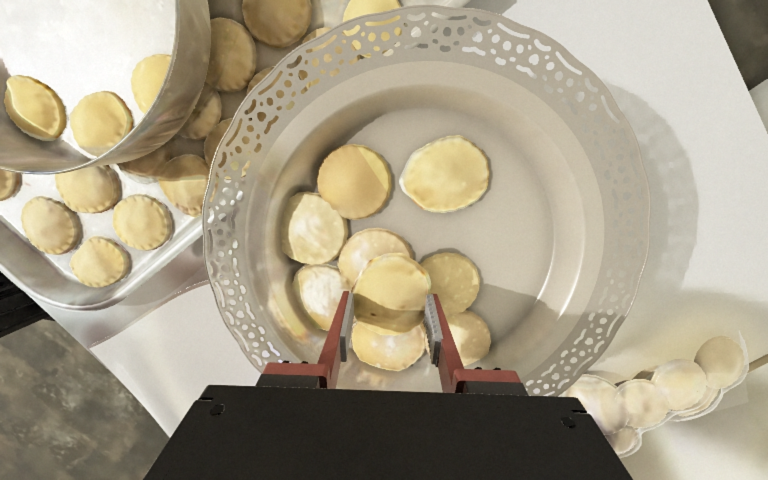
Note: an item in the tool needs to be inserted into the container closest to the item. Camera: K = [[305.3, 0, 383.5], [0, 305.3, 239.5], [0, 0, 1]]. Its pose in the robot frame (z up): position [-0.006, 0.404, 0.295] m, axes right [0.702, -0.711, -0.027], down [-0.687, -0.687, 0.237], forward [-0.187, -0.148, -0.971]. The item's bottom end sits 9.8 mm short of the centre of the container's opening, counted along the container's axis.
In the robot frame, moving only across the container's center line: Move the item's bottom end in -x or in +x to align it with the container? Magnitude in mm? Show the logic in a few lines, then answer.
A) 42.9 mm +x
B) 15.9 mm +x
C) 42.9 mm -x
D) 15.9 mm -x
Move right ≈ 38.0 mm, along [0.85, -0.53, 0.00]
Move away from the camera ≈ -20.0 mm, along [-0.53, -0.85, 0.00]
x: 38.0 × 0.85 + -20.0 × -0.53 = 42.9 mm
Answer: A
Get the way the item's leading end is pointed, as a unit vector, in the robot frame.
[0.06, 0.08, -1.00]
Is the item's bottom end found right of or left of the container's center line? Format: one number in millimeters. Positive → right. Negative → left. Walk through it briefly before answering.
Leading end at (391, 295), container at (440, 250)
Gap along the axis ≈ 9.8 mm
Pushed straight in, it lands at (391, 289)
Its miss has a component of 56.6 px left
Scale that way ≈ 1.49 px/mm
Offset = 56.6 / 1.49 = 38.0 mm
Answer: -38.0
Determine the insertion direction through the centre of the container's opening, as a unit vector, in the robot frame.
[0.00, 0.00, -1.00]
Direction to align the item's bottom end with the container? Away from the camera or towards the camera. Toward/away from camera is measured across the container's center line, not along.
towards
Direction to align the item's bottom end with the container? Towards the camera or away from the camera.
towards
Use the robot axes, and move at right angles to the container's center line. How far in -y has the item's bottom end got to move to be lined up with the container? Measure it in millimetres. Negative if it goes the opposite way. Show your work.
Move right ≈ 38.0 mm, along [0.85, -0.53, 0.00]
Move away from the camera ≈ -20.0 mm, along [-0.53, -0.85, 0.00]
y: 38.0 × -0.53 + -20.0 × -0.85 = -3.1 mm
Answer: 3.1
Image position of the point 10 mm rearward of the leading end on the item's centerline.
(391, 303)
